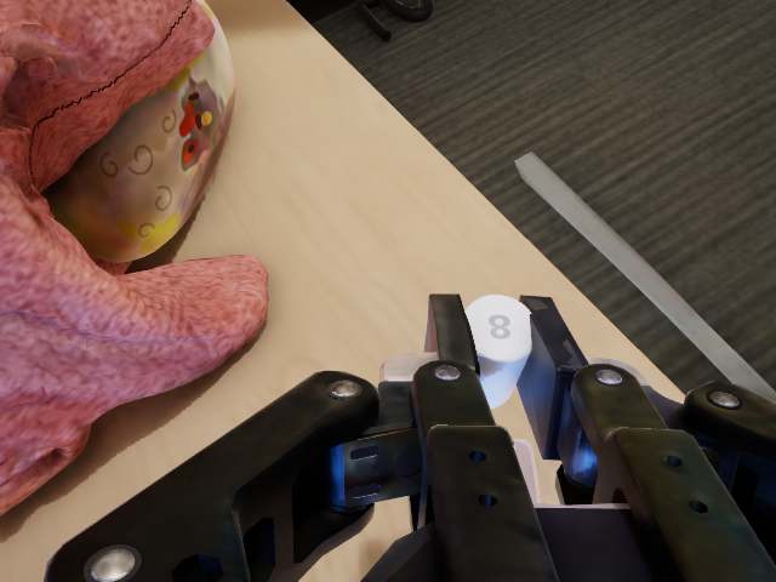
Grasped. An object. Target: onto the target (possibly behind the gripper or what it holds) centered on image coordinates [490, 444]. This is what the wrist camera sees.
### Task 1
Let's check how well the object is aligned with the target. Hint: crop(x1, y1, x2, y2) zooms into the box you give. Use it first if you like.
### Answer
crop(330, 260, 580, 510)
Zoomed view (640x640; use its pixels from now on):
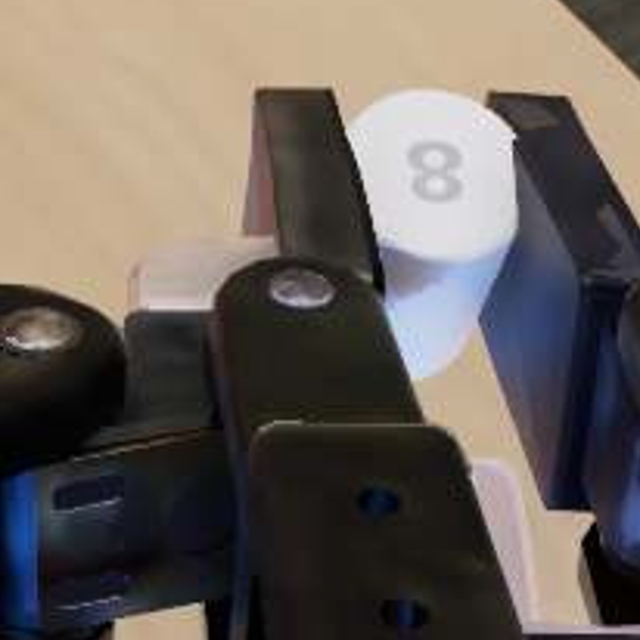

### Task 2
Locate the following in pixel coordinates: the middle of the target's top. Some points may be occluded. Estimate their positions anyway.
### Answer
(412, 471)

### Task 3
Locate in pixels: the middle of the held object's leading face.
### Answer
(385, 299)

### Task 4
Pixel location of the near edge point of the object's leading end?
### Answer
(394, 384)

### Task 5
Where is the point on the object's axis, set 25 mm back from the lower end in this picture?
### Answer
(430, 185)

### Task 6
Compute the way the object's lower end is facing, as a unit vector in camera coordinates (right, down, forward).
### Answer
[-0.04, 0.51, 0.86]

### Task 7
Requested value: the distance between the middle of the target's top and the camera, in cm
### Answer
20.7 cm

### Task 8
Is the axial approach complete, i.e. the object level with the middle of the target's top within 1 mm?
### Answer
No

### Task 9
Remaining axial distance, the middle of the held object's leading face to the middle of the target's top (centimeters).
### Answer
3.19 cm

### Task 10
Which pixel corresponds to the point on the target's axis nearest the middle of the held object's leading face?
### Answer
(397, 343)

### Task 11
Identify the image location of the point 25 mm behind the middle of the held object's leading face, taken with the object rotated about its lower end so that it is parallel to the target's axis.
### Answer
(369, 166)

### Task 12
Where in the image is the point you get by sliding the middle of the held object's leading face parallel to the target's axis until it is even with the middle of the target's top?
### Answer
(401, 431)

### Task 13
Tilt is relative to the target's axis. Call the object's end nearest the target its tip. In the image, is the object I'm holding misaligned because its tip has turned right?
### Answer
No

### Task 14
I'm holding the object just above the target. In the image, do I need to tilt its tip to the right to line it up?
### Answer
Yes

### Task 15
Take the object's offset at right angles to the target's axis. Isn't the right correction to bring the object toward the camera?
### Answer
Yes

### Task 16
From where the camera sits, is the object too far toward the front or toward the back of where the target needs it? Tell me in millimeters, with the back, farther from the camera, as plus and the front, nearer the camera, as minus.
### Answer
+4.9 mm

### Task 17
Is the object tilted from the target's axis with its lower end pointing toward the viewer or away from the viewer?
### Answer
Away

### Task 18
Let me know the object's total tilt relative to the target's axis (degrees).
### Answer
13°
